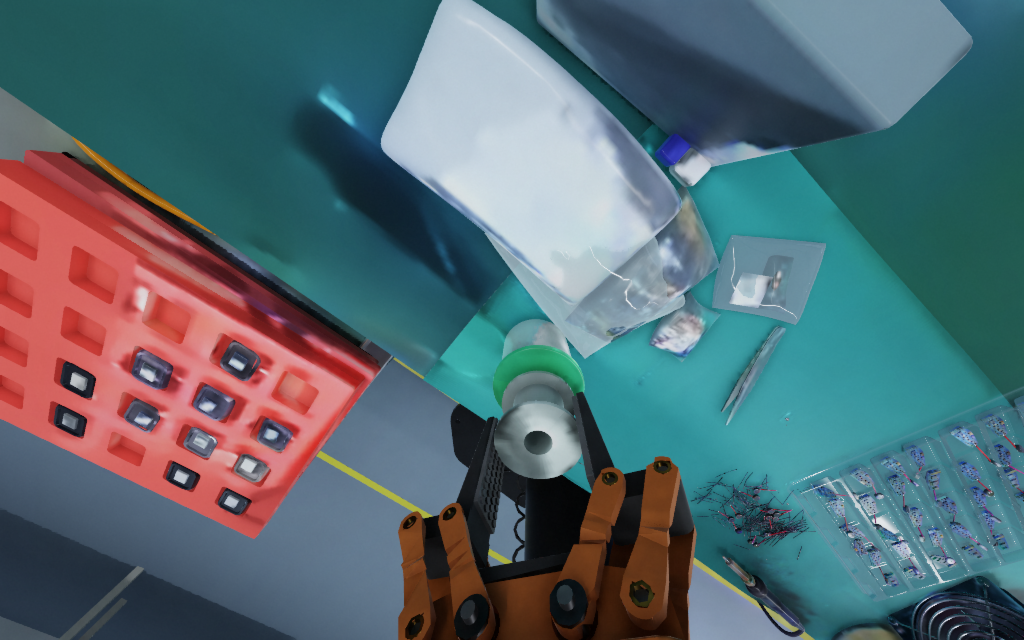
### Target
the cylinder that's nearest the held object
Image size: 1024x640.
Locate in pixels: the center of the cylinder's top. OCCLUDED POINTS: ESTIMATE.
(538, 388)
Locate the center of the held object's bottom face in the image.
(538, 403)
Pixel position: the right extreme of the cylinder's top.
(585, 388)
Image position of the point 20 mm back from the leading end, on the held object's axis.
(538, 421)
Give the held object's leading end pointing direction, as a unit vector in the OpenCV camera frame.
[0.09, -0.28, 0.96]
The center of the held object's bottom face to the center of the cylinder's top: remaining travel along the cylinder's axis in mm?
10 mm
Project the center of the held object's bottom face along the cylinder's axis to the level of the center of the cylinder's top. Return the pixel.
(538, 394)
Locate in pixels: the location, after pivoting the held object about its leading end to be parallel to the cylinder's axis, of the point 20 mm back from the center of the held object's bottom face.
(538, 424)
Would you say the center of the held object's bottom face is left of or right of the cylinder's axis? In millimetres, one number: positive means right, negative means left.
0
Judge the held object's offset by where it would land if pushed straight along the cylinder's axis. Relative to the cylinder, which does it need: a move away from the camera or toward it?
toward
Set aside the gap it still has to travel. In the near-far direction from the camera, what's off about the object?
It's too far from the camera.
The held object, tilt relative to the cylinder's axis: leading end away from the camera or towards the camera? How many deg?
6 degrees away
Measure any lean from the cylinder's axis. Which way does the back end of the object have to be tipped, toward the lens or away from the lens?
Away from the lens
